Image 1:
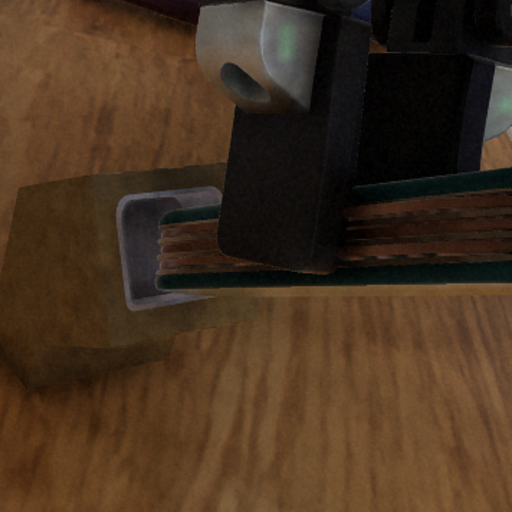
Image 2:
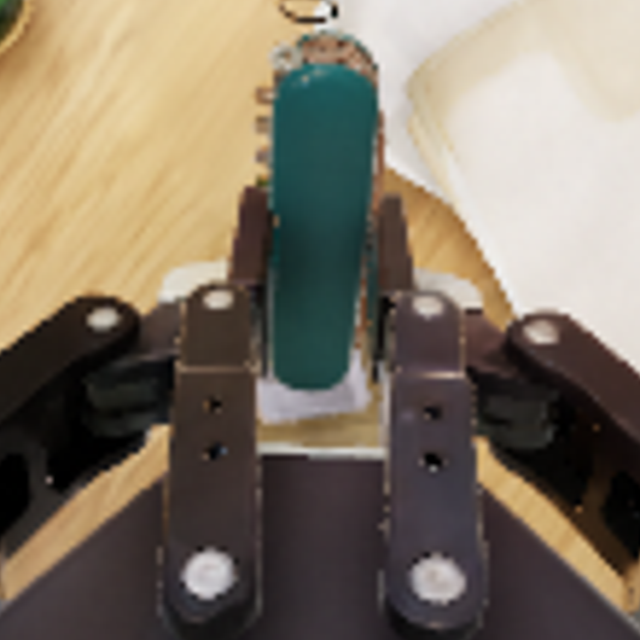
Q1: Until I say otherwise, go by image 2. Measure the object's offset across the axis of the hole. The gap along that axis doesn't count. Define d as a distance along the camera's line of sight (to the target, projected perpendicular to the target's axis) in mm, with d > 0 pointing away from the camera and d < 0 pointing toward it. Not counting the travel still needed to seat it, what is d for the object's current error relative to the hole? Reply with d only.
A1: 2.0
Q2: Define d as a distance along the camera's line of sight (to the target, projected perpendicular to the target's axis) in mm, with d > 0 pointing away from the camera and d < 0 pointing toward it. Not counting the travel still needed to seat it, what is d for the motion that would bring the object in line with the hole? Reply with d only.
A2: -2.0
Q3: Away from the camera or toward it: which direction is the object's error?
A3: Away from the camera.
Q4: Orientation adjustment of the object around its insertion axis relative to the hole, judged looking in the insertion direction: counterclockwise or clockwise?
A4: counterclockwise
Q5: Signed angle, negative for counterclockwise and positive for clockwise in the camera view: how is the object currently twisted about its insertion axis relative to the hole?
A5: 12°
